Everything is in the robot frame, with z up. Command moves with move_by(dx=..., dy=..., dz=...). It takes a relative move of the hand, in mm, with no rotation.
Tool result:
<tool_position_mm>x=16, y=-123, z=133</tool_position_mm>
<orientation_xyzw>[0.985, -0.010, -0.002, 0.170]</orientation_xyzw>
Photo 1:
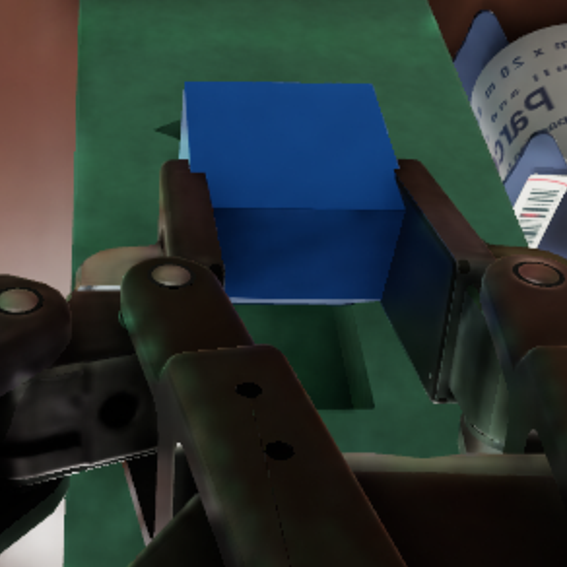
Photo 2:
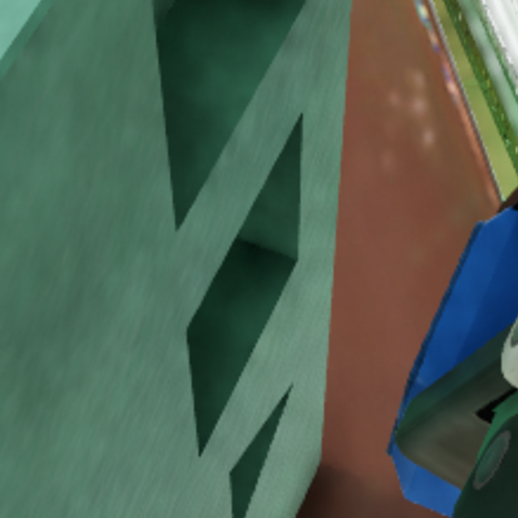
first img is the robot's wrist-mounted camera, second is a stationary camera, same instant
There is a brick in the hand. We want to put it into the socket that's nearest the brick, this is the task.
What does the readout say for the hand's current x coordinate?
16
